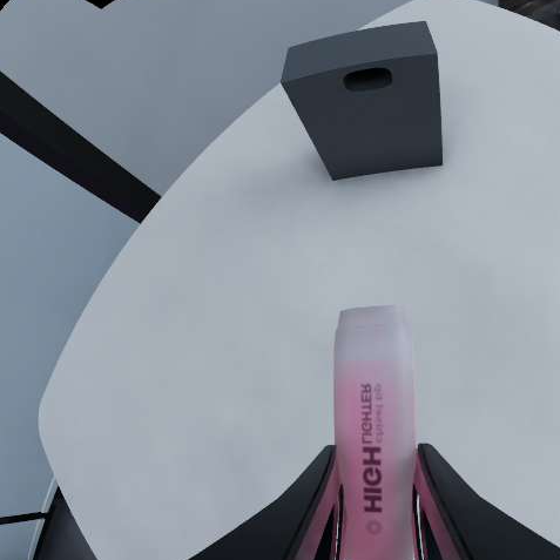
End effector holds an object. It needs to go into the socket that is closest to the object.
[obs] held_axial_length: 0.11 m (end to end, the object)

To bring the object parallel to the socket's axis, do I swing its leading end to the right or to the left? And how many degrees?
2° left

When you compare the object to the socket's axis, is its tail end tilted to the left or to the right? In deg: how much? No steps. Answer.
2° left

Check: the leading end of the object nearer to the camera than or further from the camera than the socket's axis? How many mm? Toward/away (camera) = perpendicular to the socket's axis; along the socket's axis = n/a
15.7 mm nearer

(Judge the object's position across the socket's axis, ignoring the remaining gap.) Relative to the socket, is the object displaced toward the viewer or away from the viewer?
Toward the viewer

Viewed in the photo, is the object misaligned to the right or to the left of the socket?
Left

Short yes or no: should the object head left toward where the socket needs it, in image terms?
No

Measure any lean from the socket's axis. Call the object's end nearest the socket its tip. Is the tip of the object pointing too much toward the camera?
Yes

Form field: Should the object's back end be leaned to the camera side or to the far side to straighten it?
The back end should be leaned 2° to the camera side.
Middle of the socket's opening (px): (367, 79)
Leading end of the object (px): (373, 309)
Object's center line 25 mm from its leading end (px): (374, 391)
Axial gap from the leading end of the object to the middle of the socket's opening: 133.0 mm
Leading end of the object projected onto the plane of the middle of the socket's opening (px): (360, 57)
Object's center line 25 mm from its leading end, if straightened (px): (376, 391)
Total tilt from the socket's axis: 3°
